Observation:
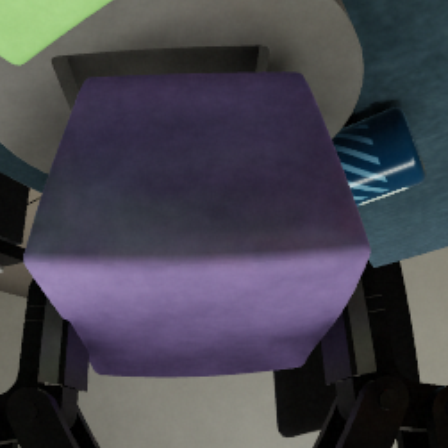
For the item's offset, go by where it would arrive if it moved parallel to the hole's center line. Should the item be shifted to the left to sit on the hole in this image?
Yes
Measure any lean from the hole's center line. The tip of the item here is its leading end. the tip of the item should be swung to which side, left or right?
left
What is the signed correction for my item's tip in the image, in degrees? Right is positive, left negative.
-2°
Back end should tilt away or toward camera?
away
